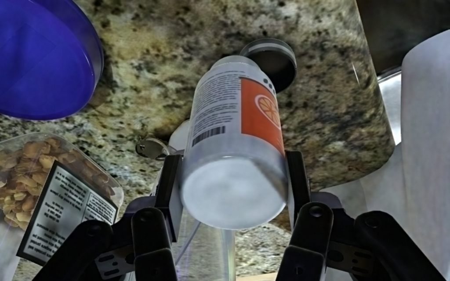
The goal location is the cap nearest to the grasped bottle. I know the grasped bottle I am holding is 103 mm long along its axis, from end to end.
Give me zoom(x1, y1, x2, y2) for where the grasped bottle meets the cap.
zoom(100, 21, 360, 281)
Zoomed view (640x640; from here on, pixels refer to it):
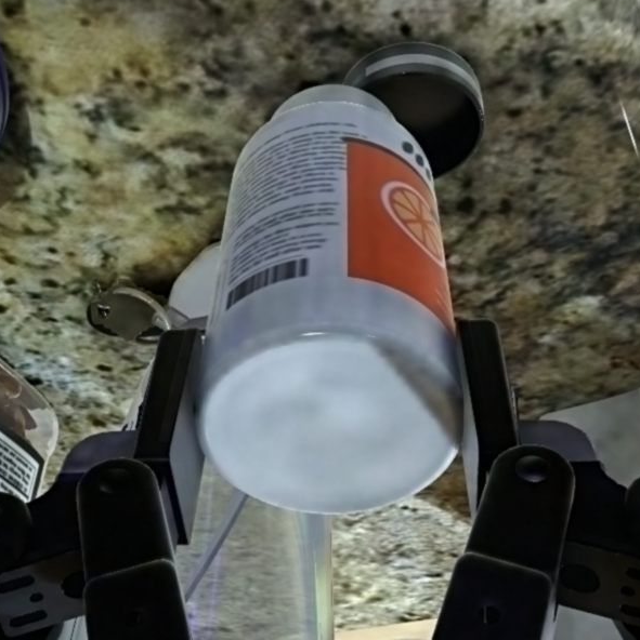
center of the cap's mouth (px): [410, 131]
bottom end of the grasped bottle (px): [332, 147]
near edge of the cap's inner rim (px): [412, 75]
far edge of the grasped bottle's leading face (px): [335, 204]
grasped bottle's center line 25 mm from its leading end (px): [332, 198]
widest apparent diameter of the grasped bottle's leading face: 137 px
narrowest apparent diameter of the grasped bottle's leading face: 119 px
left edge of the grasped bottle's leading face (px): [264, 149]
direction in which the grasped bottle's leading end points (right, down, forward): [0.03, -0.63, 0.78]
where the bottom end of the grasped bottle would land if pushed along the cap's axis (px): [333, 130]
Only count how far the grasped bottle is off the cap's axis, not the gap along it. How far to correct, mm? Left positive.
-21.0 mm
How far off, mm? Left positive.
21.0 mm
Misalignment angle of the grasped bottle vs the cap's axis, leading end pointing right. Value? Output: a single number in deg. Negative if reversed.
-1.2
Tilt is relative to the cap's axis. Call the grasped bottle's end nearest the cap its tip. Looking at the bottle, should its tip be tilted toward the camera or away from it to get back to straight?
toward
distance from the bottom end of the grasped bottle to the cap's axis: 21.1 mm
